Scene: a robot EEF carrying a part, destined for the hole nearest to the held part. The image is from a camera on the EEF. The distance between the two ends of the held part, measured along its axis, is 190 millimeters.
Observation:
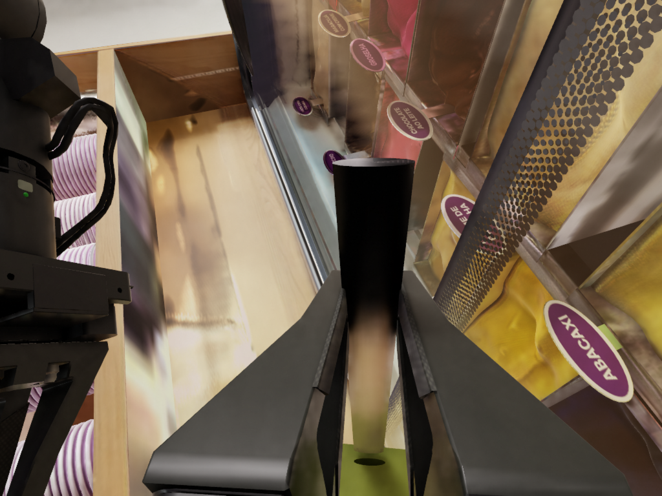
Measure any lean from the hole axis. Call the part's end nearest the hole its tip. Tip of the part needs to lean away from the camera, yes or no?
No

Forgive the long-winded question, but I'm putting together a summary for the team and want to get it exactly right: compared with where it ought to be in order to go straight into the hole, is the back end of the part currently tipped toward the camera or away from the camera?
Toward

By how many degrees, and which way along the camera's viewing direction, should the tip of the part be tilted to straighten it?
5° toward the camera

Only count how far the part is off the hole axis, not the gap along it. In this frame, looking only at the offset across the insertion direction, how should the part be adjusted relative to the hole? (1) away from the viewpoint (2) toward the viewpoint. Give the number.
2
